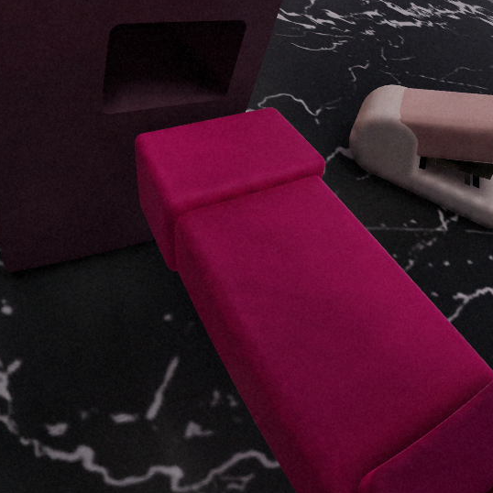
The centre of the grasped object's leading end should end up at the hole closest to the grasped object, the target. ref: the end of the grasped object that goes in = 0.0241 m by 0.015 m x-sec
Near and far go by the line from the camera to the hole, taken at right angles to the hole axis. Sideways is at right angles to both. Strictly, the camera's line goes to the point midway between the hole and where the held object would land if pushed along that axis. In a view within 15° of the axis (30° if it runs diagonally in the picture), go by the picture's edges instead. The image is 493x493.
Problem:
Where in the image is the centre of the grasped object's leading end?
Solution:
(205, 154)

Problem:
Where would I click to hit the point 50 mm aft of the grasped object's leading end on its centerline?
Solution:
(396, 431)

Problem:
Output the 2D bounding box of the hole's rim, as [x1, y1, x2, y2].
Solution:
[100, 20, 248, 115]

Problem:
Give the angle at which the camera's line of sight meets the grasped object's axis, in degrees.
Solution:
44°

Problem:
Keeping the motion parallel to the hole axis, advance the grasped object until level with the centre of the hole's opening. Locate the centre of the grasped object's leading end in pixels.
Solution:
(159, 88)

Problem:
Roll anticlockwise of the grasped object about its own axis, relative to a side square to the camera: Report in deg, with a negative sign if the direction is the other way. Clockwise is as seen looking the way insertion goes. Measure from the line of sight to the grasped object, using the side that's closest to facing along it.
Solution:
-27

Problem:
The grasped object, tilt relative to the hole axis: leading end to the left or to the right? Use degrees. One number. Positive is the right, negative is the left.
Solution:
1

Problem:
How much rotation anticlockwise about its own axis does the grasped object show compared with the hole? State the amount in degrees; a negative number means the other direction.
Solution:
9

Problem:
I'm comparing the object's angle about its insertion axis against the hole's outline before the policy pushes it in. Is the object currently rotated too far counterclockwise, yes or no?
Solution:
Yes.

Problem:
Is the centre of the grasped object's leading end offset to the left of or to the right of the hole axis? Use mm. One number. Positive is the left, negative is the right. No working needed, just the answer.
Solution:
4.9

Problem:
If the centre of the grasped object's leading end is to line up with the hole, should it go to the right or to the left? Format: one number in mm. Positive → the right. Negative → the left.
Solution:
4.9

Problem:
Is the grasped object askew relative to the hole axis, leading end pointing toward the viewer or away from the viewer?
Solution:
away

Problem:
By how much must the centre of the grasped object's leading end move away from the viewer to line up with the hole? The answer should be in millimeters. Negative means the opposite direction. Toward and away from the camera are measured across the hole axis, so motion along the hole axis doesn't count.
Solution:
-2.2
